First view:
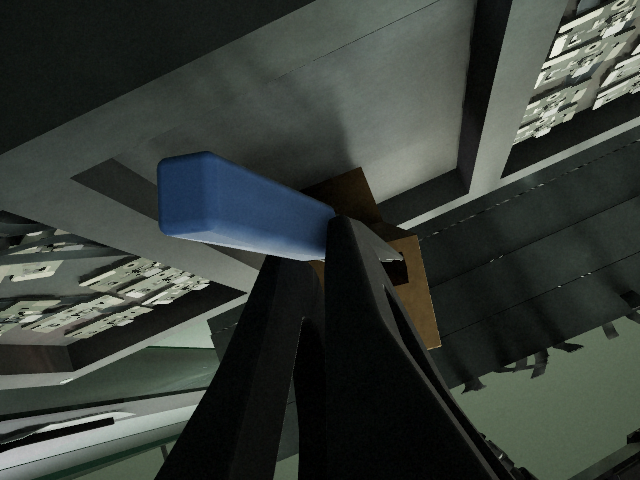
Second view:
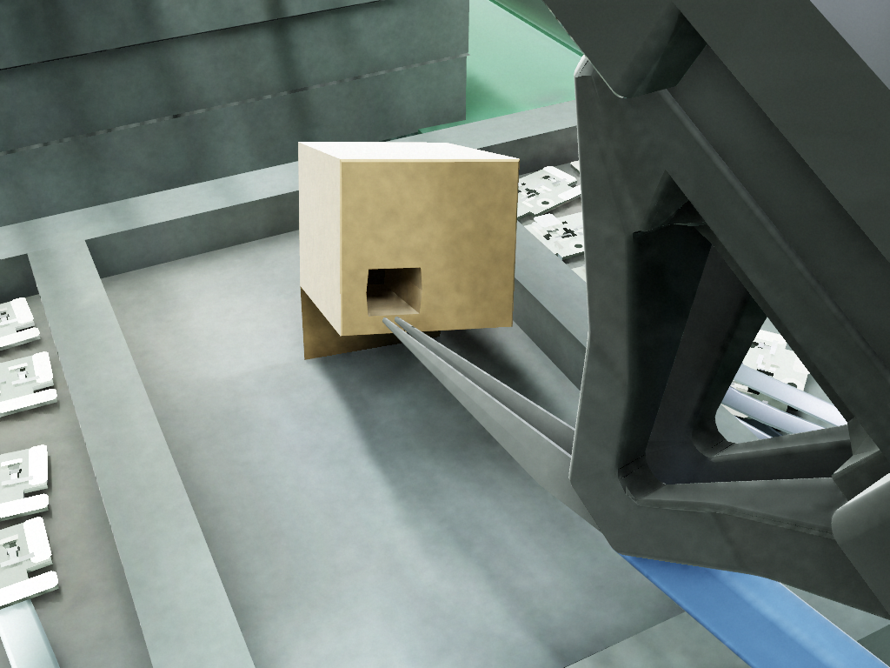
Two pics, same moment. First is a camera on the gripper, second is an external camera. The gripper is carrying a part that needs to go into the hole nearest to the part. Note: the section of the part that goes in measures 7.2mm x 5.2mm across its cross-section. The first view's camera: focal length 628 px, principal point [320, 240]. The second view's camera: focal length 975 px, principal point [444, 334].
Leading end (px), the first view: [397, 258]
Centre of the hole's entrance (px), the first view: [387, 271]
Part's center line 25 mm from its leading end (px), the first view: [374, 251]
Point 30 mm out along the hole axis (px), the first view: [412, 289]
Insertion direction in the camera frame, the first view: [-0.10, -0.10, 0.99]
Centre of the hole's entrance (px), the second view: [394, 291]
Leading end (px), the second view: [389, 318]
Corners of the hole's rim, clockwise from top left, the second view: [366, 269], [422, 267], [421, 313], [366, 316]
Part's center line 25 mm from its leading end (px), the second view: [468, 383]
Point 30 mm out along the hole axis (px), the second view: [437, 327]
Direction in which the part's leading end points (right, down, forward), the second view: [-0.61, -0.48, 0.63]
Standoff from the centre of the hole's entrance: 0.006 m
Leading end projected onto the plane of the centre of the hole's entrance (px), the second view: [382, 312]
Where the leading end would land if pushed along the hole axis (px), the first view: [392, 256]

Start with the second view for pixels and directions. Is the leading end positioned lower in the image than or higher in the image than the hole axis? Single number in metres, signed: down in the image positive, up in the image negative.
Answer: 0.004

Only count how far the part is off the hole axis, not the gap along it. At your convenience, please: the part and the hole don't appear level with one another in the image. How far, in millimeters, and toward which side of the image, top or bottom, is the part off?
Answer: Toward the bottom, 4 mm

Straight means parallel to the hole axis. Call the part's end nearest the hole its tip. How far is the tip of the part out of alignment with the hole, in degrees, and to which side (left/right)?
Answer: 22 degrees, left

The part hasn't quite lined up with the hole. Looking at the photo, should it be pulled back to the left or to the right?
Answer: It should be pulled back to the right.

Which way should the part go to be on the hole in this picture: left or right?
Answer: right

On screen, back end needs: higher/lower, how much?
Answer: Higher, 17°

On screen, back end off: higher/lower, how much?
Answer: Lower, 17°

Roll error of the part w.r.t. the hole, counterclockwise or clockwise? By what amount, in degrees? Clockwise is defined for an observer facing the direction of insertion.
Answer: 8° clockwise

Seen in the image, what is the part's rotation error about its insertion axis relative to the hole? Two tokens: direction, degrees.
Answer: clockwise 8

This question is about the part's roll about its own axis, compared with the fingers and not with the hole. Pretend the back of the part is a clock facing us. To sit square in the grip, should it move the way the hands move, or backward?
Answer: It should move backward, 16°.

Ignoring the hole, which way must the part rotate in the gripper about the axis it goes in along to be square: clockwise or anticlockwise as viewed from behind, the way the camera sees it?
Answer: anticlockwise
